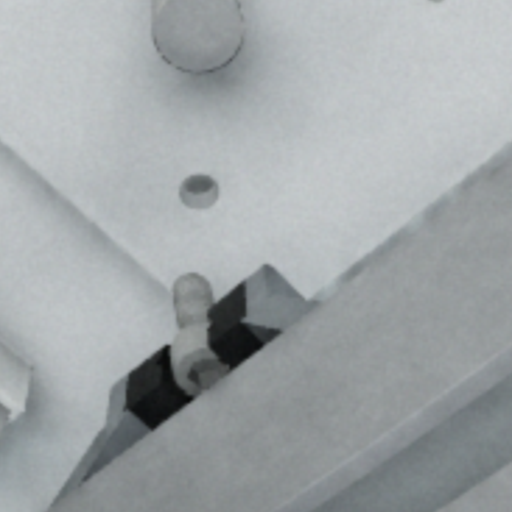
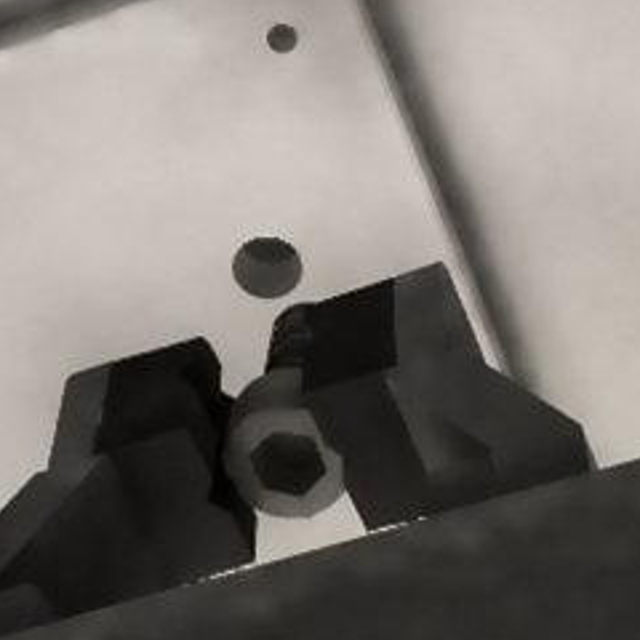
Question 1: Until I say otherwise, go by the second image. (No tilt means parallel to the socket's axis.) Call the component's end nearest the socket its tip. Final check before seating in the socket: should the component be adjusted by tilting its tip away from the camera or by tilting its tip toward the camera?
It should be adjusted by tilting its tip 5.5° toward the camera.

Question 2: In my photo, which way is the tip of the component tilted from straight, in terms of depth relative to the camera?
Away from the camera

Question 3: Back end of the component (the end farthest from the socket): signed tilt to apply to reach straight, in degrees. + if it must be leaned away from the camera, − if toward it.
5.5°

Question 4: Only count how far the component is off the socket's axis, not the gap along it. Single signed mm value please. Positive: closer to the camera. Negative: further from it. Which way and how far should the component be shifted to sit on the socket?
-8.3

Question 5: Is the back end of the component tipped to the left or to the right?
left

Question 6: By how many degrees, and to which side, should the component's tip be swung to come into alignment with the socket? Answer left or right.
2.7 degrees, left

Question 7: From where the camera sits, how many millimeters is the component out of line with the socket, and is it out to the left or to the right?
5.5 mm, to the right

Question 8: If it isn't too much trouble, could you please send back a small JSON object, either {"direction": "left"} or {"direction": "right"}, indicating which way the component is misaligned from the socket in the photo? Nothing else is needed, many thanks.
{"direction": "right"}
